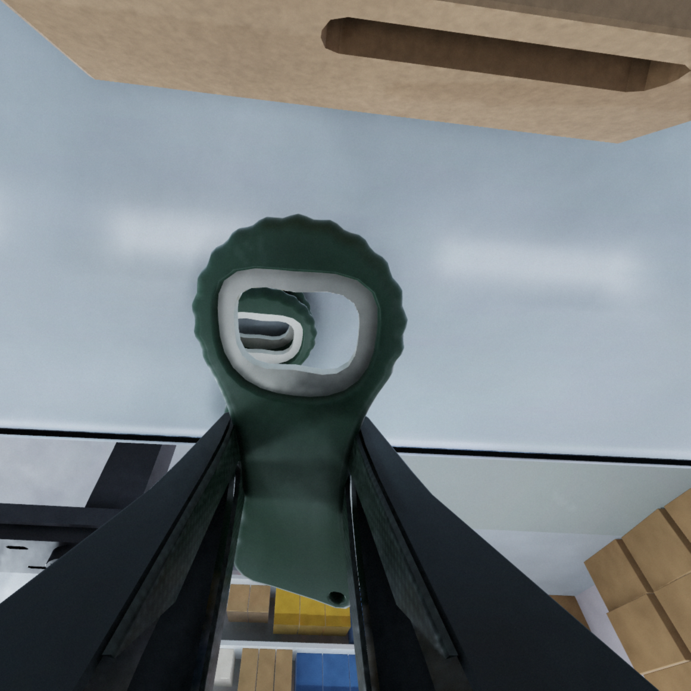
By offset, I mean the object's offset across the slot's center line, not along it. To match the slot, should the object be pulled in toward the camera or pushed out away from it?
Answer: Pulled in
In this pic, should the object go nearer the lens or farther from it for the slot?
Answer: Nearer
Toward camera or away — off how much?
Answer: 15.5 mm away from the camera.
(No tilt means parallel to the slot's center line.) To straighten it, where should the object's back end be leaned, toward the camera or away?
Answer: It should be leaned toward the camera.
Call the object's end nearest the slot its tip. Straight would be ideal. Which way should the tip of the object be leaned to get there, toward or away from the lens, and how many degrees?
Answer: Away from the lens, 11.4°
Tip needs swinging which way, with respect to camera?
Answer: Away from the camera.
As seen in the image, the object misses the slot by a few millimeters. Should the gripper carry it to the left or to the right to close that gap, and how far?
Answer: To the right, 28.6 mm
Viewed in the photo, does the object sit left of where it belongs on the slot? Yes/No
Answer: Yes
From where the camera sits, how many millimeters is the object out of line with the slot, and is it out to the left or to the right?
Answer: 28.6 mm, to the left
